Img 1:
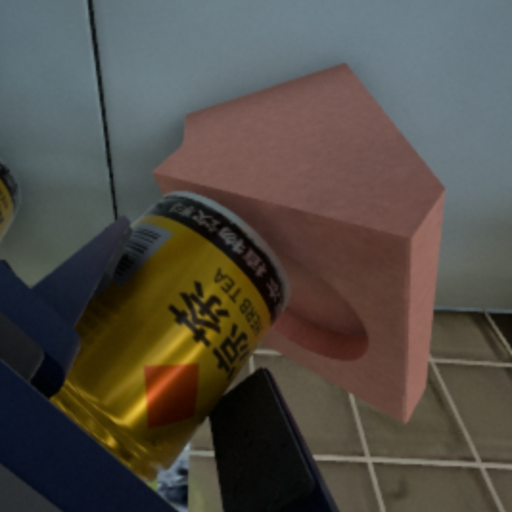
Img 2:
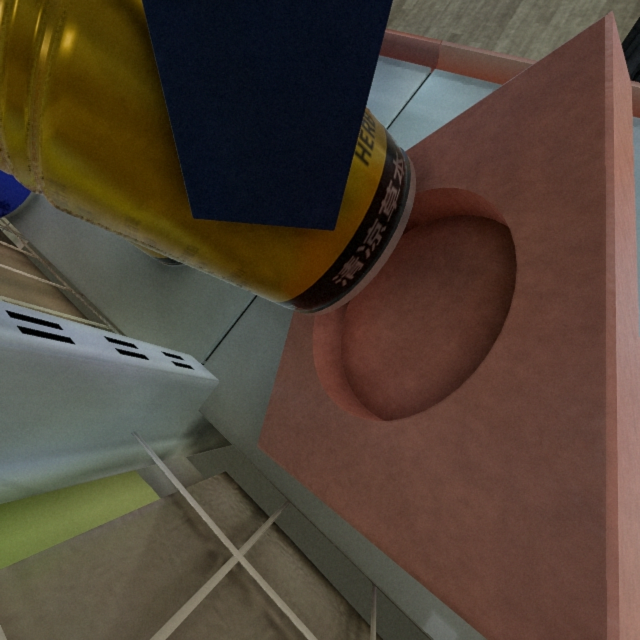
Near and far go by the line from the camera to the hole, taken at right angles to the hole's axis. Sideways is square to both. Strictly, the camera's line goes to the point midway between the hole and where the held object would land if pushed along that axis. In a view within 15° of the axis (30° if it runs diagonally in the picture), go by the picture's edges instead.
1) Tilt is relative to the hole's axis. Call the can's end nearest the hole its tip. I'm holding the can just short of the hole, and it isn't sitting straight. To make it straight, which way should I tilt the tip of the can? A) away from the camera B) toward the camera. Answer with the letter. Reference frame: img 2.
B

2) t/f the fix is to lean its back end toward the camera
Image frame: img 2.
false

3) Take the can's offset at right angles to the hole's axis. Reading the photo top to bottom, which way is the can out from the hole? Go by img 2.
Toward the top

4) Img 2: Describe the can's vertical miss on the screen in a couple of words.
Too far up

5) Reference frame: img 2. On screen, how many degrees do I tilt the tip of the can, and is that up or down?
1.7°, up

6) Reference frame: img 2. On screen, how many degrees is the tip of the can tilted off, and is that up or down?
1.7°, down

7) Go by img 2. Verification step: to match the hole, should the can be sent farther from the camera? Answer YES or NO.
NO

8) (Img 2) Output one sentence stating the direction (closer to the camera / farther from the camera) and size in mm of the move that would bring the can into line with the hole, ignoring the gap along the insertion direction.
Move it 32.8 mm closer to the camera.
